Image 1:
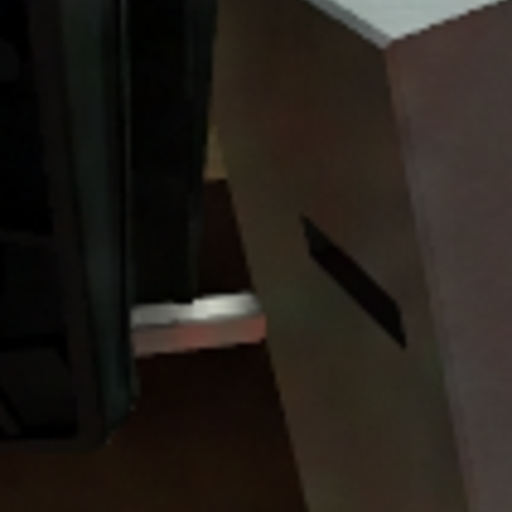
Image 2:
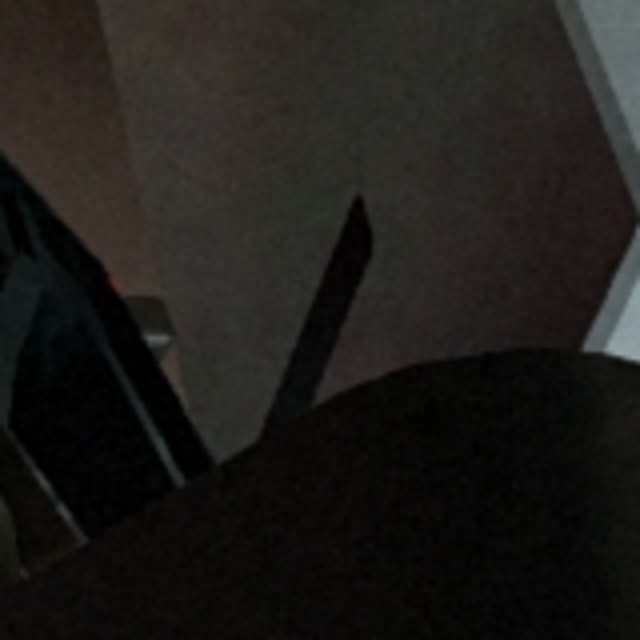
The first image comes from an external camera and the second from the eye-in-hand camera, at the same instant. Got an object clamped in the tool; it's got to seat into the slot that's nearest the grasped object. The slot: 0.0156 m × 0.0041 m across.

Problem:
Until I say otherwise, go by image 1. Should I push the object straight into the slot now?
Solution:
No. Swing the object's tail end 13° down in the image and 5° away from the camera, pivoting on its leading end. Roll it 11° counterclockwise, as seen from its tail end. Then slide it straight in.
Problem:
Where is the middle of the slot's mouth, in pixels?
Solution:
x=351, y=278
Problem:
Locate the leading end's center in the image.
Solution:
x=260, y=315
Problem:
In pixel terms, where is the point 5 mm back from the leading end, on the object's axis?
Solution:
x=190, y=324
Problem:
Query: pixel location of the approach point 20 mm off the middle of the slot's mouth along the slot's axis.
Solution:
x=80, y=378
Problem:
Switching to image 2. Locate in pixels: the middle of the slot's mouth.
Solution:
x=310, y=356
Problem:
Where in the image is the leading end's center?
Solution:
x=160, y=336
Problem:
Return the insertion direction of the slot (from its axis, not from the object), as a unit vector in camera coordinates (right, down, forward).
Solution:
[0.96, 0.14, 0.26]
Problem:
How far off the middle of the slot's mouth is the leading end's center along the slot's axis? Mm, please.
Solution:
6.8 mm
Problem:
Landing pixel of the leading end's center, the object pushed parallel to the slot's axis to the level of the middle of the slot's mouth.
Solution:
x=308, y=357
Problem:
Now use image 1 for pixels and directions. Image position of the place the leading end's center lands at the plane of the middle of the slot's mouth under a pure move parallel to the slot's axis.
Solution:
x=352, y=281
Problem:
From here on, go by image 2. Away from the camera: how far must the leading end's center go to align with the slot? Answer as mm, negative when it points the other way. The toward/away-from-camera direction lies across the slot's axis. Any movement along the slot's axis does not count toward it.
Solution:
-0.3
